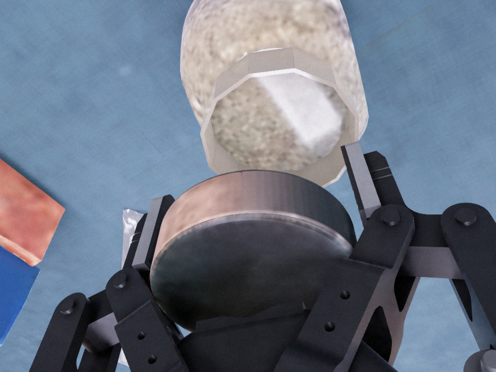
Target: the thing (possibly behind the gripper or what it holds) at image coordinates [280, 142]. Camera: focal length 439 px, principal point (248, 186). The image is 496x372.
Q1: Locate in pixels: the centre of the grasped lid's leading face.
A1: (256, 243)
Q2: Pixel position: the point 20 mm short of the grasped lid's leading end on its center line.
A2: (256, 291)
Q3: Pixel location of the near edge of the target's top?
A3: (280, 68)
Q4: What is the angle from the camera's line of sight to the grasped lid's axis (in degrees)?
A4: 47°
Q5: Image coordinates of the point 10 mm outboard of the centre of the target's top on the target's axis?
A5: (280, 158)
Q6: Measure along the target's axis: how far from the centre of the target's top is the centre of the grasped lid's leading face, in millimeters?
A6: 32.6 mm
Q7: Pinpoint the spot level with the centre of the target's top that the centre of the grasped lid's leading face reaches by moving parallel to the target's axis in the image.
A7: (257, 182)
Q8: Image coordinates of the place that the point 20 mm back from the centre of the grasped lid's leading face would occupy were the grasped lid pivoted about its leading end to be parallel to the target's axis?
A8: (256, 292)
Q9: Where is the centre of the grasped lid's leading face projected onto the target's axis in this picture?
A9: (283, 202)
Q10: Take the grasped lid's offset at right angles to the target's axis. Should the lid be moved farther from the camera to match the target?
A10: No
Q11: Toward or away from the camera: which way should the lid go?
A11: Toward the camera
